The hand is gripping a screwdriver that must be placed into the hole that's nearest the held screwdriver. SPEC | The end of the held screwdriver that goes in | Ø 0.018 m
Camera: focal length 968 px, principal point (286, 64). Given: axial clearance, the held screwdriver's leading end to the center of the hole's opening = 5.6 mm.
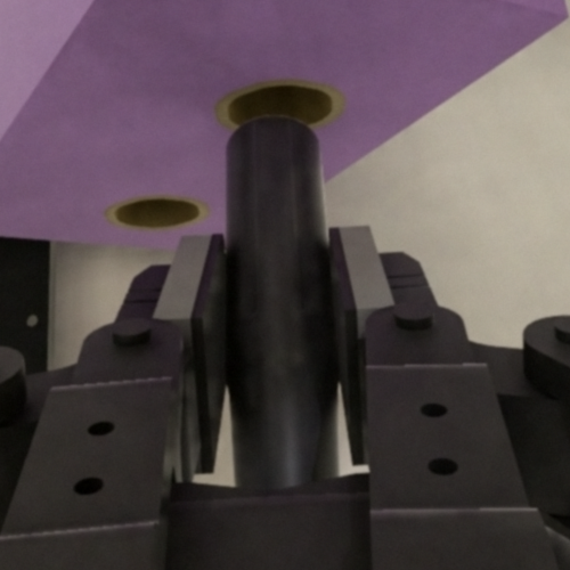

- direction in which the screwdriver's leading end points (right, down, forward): [-0.04, -0.73, 0.69]
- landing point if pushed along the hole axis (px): (270, 110)
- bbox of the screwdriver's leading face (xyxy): [229, 109, 315, 163]

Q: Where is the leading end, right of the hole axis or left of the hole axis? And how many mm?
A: 2 mm left

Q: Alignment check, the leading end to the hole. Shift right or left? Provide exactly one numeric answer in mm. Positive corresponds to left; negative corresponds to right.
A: -2
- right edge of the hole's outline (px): (334, 105)
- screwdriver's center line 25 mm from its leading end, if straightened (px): (282, 266)

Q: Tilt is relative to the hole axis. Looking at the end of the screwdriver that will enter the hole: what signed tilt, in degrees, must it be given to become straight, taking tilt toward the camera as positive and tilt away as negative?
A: 16°

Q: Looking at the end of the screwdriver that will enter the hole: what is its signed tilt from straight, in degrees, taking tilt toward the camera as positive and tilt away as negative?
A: -16°

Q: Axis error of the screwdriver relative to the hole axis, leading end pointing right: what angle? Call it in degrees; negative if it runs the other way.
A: 1
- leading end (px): (272, 137)
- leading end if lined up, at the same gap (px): (282, 136)
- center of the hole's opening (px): (280, 109)
